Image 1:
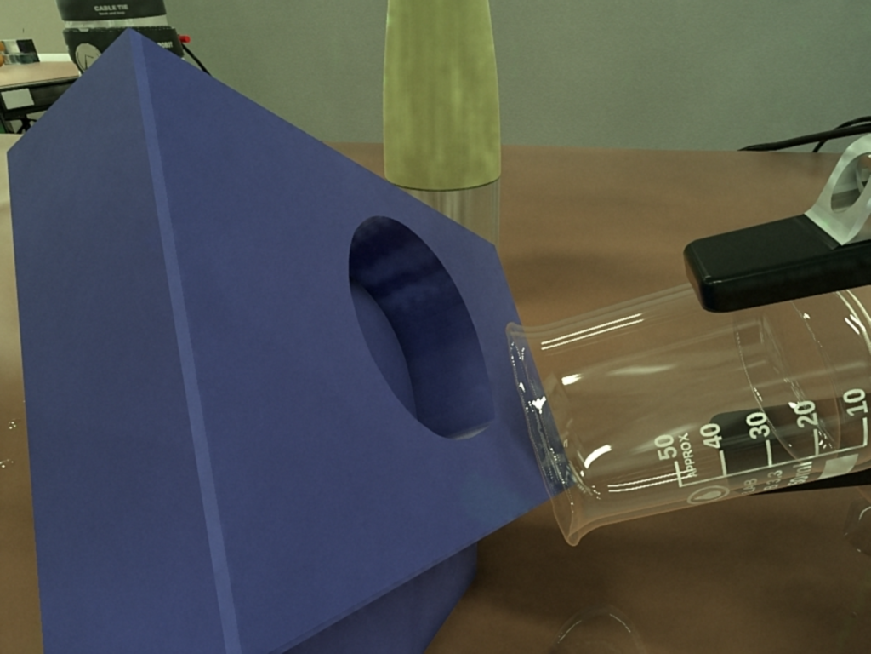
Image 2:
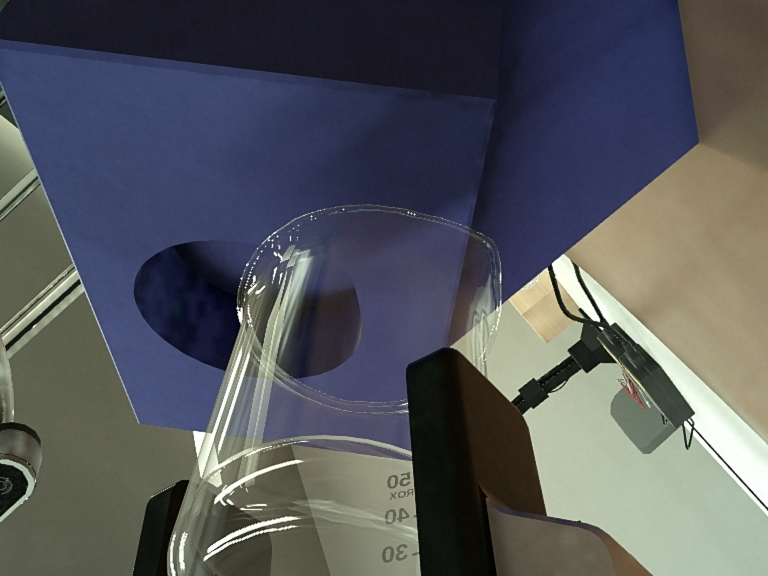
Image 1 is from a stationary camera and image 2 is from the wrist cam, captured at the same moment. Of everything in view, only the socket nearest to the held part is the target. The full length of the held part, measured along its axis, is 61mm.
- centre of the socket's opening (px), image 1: (432, 332)
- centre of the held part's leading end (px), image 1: (539, 437)
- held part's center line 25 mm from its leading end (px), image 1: (654, 408)
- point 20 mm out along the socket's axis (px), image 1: (517, 295)
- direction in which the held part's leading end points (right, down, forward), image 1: [-0.94, 0.28, 0.19]
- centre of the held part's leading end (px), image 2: (377, 311)
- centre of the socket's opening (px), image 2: (255, 315)
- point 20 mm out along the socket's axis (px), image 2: (233, 396)
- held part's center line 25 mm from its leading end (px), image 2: (366, 406)
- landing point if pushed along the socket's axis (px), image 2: (382, 275)
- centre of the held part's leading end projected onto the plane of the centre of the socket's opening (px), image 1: (504, 447)
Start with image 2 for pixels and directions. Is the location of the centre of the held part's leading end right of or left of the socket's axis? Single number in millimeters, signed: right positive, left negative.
+23
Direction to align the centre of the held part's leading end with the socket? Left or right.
left
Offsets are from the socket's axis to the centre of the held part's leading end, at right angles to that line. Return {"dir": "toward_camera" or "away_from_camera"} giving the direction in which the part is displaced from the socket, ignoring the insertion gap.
{"dir": "toward_camera"}
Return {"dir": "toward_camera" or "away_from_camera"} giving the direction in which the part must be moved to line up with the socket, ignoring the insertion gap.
{"dir": "away_from_camera"}
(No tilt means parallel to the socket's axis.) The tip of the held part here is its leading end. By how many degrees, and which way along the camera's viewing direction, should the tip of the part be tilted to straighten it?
15° toward the camera
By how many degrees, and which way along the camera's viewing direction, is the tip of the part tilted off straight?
15° away from the camera
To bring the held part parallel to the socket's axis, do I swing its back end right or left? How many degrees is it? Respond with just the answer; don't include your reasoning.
0 deg
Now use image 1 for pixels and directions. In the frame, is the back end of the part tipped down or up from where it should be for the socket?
down
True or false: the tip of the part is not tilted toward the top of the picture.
False
